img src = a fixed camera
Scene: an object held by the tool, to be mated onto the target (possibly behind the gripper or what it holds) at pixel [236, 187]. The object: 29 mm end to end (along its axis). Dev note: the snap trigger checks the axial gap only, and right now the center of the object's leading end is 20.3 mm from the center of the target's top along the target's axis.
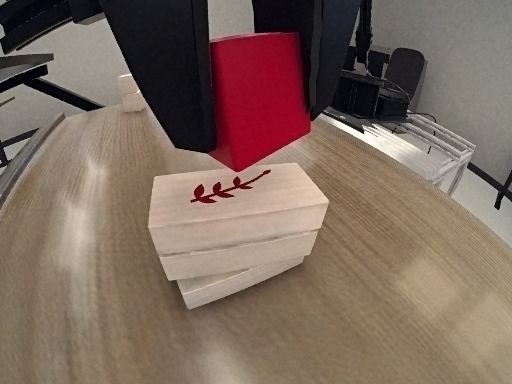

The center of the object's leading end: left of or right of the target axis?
Right
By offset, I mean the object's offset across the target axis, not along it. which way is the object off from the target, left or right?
right
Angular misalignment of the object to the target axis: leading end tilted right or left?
Right
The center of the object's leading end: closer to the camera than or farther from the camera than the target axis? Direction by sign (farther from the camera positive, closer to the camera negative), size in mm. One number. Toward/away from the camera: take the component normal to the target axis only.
-0.9
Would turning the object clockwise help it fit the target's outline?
Yes.
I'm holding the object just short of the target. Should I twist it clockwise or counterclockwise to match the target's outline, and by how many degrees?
Clockwise, 25 degrees.
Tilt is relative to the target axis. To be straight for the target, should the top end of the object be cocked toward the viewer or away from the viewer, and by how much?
Away from the viewer, 5°
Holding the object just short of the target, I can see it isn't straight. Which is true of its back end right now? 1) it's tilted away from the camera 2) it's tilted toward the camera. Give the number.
2
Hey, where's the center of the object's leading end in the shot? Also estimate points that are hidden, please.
(245, 134)
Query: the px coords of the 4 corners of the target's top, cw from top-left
(153, 175), (296, 161), (330, 200), (146, 226)
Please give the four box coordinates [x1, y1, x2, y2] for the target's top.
[146, 161, 330, 226]
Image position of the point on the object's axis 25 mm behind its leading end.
(234, 52)
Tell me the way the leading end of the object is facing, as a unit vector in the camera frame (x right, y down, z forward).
[0.10, 0.75, 0.65]
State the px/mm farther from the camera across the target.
1.6
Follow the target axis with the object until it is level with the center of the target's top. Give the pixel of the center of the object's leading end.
(243, 188)
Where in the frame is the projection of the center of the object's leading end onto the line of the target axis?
(237, 133)
